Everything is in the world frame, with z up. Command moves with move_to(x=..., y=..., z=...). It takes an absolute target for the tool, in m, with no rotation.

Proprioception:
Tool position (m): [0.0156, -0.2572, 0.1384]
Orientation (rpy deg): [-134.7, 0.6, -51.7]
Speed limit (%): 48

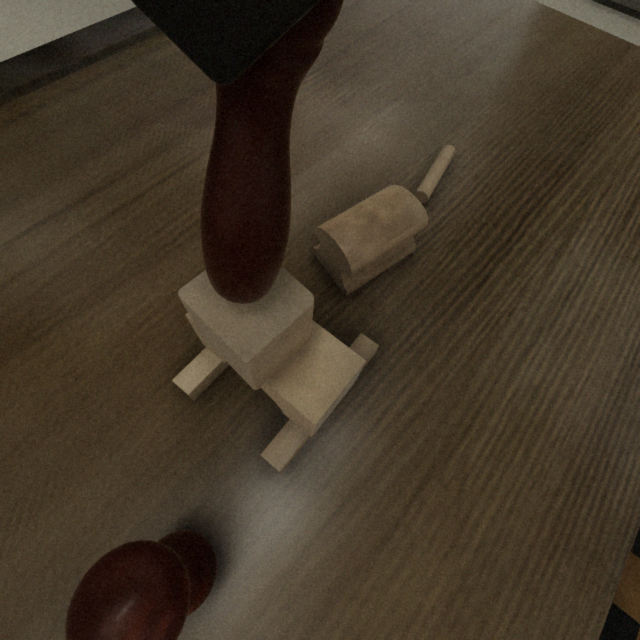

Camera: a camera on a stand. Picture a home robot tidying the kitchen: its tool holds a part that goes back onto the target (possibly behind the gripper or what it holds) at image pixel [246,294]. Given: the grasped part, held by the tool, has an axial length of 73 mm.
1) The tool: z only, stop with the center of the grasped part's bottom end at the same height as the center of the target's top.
move_to(x=0.0156, y=-0.2572, z=0.1297)
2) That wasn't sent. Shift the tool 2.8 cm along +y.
move_to(x=0.0156, y=-0.2292, z=0.1384)
